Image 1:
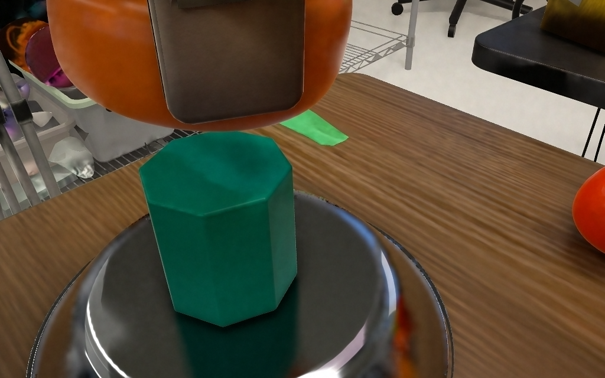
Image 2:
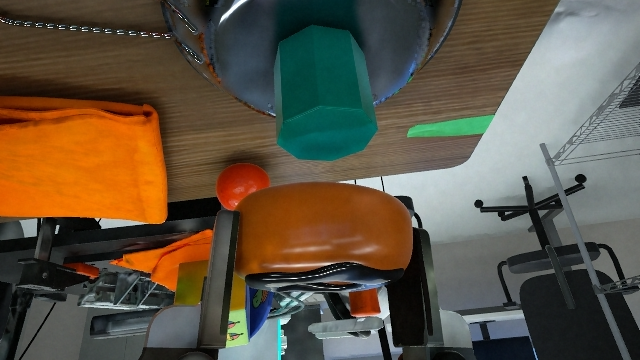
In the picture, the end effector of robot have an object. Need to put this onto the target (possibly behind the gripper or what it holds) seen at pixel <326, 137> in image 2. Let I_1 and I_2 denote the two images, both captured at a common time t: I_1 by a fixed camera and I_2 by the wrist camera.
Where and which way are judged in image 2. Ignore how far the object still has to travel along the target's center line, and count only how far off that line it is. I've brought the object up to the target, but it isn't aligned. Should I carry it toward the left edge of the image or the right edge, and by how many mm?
The right edge, 4.5 mm
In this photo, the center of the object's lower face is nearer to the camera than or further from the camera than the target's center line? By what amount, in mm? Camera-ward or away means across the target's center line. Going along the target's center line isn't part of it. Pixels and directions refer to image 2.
0.8 mm nearer
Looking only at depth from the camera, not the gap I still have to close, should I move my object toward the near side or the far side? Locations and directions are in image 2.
Toward the far side.
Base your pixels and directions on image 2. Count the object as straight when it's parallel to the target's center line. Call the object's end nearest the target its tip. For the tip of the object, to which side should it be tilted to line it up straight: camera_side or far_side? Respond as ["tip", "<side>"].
["tip", "far_side"]
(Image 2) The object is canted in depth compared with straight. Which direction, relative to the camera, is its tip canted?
Toward the camera
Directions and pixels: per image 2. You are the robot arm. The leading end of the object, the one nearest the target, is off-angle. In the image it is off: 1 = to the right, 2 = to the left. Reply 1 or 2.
1
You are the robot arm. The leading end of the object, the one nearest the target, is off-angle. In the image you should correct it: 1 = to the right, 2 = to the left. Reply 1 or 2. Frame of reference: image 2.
2
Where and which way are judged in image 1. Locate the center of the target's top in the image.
[215, 166]
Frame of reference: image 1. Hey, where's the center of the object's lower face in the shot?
[207, 69]
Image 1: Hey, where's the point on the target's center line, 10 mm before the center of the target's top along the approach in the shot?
[210, 133]
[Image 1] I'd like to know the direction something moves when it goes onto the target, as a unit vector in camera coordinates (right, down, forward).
[0.03, 0.80, 0.59]
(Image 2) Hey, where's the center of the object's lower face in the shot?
[321, 205]
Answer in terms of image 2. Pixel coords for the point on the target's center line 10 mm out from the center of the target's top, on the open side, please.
[328, 160]
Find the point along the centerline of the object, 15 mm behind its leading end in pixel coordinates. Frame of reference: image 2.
[320, 247]
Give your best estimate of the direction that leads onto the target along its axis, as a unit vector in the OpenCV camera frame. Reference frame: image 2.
[-0.08, -0.90, 0.43]
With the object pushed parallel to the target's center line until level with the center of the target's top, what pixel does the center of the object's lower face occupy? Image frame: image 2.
[315, 137]
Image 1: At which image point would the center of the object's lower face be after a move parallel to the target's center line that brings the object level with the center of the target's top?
[222, 175]
